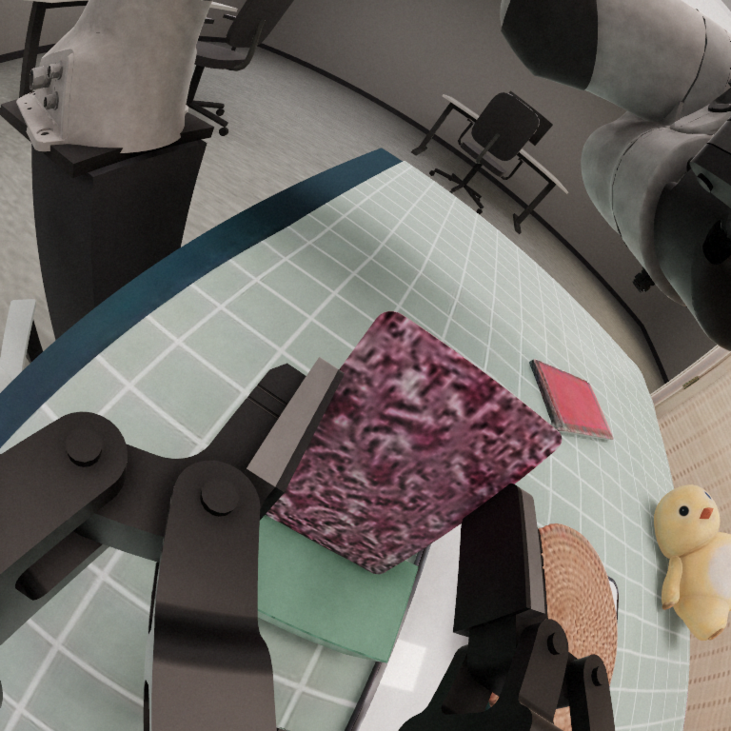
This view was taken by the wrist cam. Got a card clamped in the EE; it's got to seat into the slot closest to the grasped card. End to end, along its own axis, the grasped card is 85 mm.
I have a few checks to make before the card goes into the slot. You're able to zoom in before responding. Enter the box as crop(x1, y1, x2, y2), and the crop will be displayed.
crop(190, 270, 560, 640)
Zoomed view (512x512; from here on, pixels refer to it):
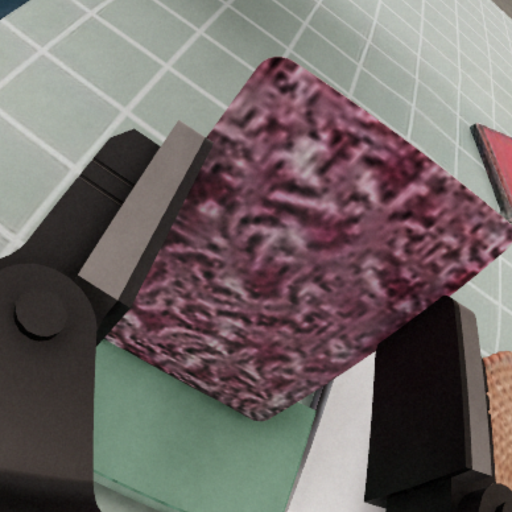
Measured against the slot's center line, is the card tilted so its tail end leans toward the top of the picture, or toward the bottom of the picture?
Up
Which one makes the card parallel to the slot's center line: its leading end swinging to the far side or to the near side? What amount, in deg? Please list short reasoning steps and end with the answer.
Leading end at x=170, y=376
50 mm back along its center line: x=287, y=274
If it were straight, that would be at x=275, y=332
The difference has a component of 43.6 px to the far side
At about 4.34 px/mm, that's 43.6 / 4.34 = 10.0 mm
Its tail end leans asin(10.0 / 50) = 12° that way, so its leading end points to the near side
Answer: 12 deg to the far side
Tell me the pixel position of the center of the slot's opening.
x=159, y=363
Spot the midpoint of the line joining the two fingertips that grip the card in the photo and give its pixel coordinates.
x=307, y=267
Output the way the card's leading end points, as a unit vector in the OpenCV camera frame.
[-0.54, 0.70, 0.47]
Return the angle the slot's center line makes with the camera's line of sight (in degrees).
23
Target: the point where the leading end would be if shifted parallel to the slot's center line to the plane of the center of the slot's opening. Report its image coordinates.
x=167, y=377
